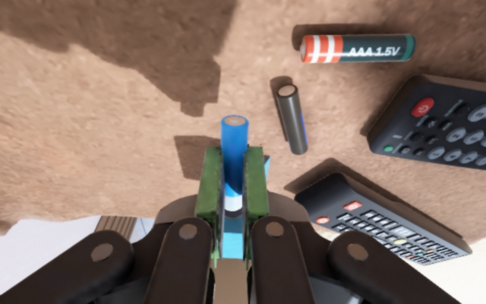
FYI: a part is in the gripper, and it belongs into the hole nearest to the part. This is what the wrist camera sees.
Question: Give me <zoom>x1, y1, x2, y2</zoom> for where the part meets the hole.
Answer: <zoom>110, 110, 280, 280</zoom>
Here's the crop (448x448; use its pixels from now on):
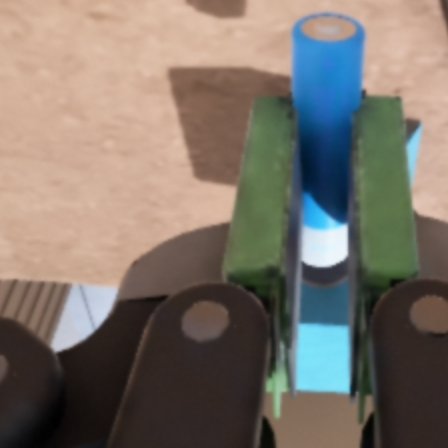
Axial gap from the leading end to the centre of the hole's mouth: 19 mm
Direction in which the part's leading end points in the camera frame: [-0.05, 0.82, 0.57]
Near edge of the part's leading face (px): [322, 268]
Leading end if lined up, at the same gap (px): [322, 202]
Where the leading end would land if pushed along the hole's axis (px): [322, 293]
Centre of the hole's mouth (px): [323, 252]
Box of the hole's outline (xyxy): [289, 223, 357, 284]

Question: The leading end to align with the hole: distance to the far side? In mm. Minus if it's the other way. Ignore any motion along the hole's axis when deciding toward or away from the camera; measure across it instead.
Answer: 9

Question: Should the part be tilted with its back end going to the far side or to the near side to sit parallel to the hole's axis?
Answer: Near side

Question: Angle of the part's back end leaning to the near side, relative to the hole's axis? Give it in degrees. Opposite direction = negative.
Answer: -13.8
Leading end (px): [321, 246]
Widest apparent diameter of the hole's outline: 68 px
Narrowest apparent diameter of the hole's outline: 61 px
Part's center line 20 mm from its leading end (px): [324, 157]
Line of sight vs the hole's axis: 29.1 degrees
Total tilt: 13.9 degrees
